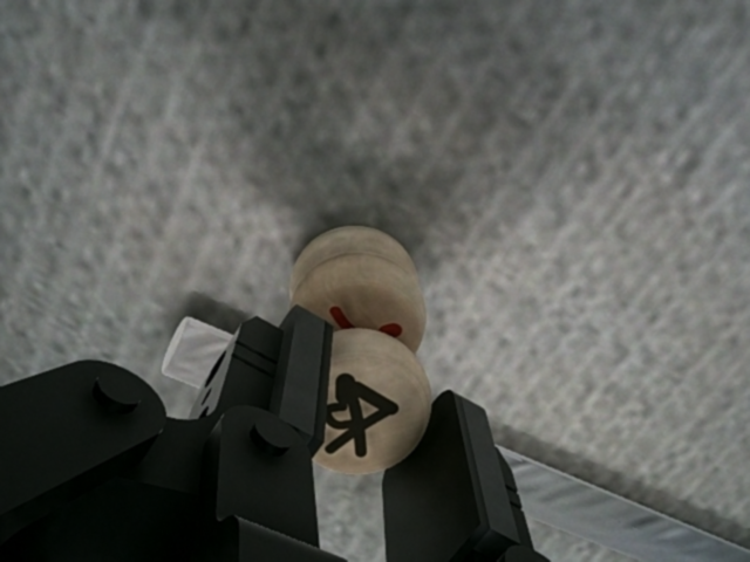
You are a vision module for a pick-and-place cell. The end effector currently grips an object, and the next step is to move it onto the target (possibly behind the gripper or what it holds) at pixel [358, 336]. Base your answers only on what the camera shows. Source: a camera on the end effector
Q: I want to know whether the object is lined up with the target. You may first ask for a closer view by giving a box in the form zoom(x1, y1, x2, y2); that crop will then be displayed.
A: zoom(230, 200, 500, 470)
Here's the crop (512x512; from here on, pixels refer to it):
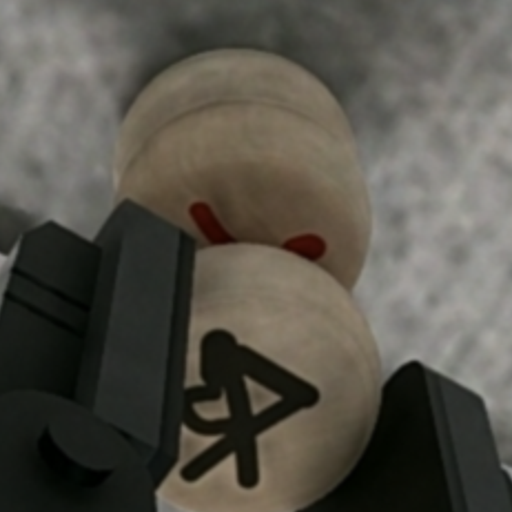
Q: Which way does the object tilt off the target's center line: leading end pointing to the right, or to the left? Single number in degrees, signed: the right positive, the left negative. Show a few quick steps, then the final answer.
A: Leading end at [241, 350]
10 mm back along its center line: [241, 408]
If it were straight, that would be at [242, 426]
The difference has a component of 0.9 px to the left
At about 11.33 px/mm, that's 0.9 / 11.33 = 0.1 mm
Its rear end leans asin(0.1 / 10) = 1° that way, so its leading end points to the right
=> 1
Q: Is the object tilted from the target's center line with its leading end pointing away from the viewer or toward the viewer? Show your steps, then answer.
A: If it were straight, the object would be seen about 42° from end-on
It's seen about 30° from end-on
Its rear end leans 42 - 30 = 12° toward the viewer, so its leading end points away from the viewer
=> away
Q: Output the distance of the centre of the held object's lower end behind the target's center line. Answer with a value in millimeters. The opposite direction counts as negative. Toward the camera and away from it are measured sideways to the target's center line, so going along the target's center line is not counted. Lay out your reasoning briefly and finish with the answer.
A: Leading end at [241, 350], target at [243, 259]
Gap along the axis ≈ 6.8 mm
Pushed straight on, it lands at [240, 303]
Its miss has a component of 44.1 px away from the viewer
Scale that way ≈ 8.14 px/mm
Offset = 44.1 / 8.14 = 5.4 mm
=> 5.4
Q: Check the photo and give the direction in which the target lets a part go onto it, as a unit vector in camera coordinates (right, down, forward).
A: [-0.03, -0.57, 0.82]
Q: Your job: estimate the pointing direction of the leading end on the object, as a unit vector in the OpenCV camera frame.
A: [-0.02, -0.40, 0.92]
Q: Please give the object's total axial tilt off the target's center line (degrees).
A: 11
